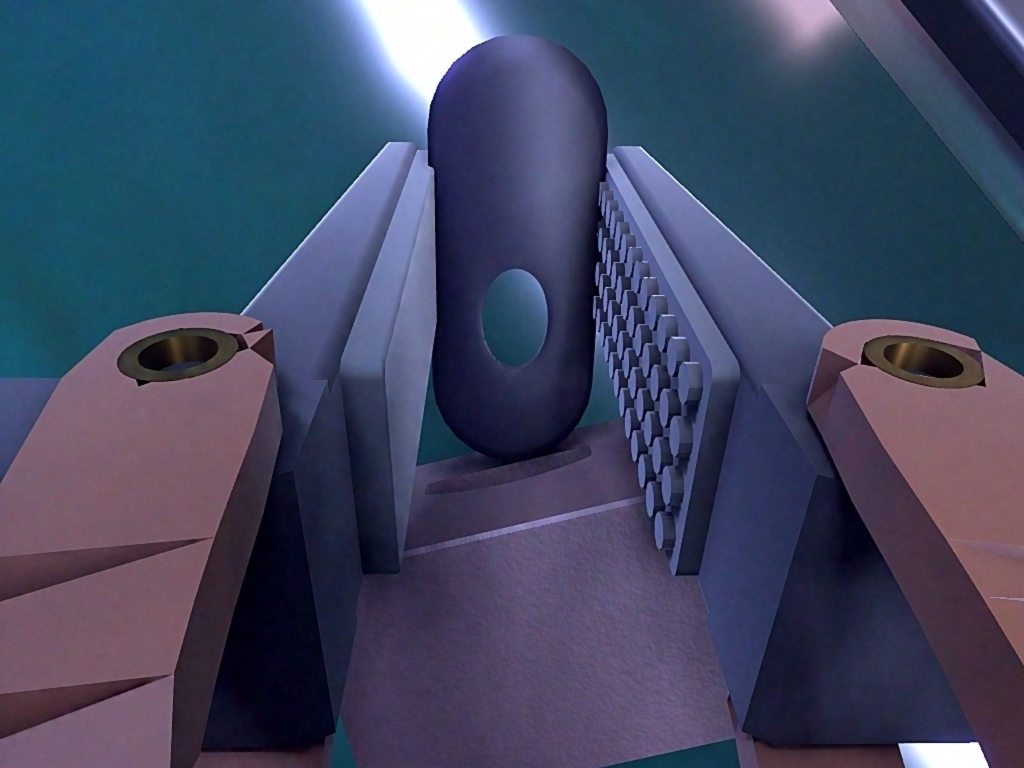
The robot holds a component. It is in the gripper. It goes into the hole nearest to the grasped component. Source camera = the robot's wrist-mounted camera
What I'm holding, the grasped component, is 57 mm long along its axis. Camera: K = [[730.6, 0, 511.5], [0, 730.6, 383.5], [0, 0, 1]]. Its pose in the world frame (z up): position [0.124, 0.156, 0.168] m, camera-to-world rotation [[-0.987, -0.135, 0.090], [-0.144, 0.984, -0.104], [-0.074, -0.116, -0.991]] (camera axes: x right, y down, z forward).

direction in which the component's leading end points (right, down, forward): [-0.02, 0.95, 0.32]

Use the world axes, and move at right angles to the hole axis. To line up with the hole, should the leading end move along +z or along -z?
+z
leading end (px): [511, 454]
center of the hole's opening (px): [508, 473]

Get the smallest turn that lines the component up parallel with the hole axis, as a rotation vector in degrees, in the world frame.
[6, 7, 14]

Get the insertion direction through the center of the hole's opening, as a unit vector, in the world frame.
[-0.35, 0.88, -0.32]
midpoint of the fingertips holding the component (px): [513, 223]
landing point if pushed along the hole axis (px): [513, 461]
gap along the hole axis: 1 mm
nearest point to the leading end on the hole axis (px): [506, 466]

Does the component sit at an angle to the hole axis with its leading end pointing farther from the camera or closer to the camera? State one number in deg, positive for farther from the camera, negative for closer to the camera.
9

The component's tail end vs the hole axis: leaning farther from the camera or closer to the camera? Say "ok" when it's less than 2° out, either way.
closer

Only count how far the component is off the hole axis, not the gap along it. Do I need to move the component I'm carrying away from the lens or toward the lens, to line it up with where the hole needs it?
I need to move it toward the lens.

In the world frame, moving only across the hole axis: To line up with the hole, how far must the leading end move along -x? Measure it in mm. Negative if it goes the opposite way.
0

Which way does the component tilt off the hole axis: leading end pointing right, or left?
left

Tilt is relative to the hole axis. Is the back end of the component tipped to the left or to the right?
right
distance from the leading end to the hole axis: 5 mm
